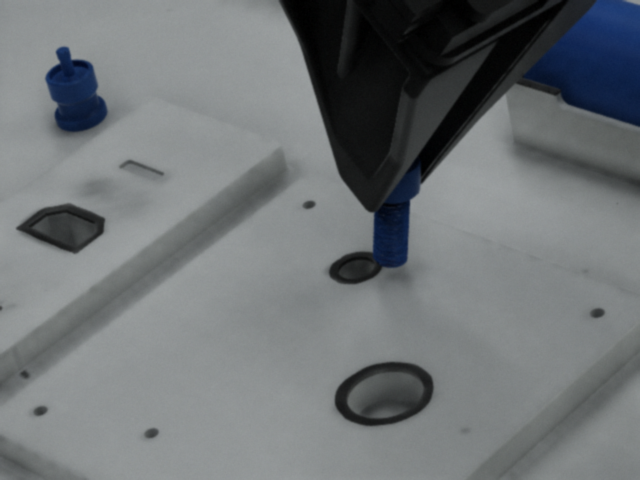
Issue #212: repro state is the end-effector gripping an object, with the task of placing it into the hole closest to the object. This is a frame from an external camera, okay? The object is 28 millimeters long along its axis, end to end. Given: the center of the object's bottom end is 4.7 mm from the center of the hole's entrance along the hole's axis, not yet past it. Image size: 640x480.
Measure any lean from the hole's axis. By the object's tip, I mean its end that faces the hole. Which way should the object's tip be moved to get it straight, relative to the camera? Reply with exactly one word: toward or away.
toward
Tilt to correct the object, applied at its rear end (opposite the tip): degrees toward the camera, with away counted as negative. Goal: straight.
-4°
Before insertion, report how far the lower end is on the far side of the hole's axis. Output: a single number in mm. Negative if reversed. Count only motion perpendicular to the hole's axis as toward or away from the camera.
-6
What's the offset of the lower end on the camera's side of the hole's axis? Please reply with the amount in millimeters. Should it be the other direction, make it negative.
6
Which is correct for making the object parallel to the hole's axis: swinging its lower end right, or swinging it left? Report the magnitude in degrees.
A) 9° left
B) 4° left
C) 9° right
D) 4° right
C
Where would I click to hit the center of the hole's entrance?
x=356, y=267
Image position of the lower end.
x=390, y=257
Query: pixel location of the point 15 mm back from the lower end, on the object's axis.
x=389, y=206
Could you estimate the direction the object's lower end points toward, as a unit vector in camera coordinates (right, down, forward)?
[0.03, 0.79, 0.62]
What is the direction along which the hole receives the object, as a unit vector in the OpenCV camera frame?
[0.19, 0.80, 0.56]
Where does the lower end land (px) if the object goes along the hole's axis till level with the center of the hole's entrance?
x=393, y=273
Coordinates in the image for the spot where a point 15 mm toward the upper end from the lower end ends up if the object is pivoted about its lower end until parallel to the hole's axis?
x=378, y=205
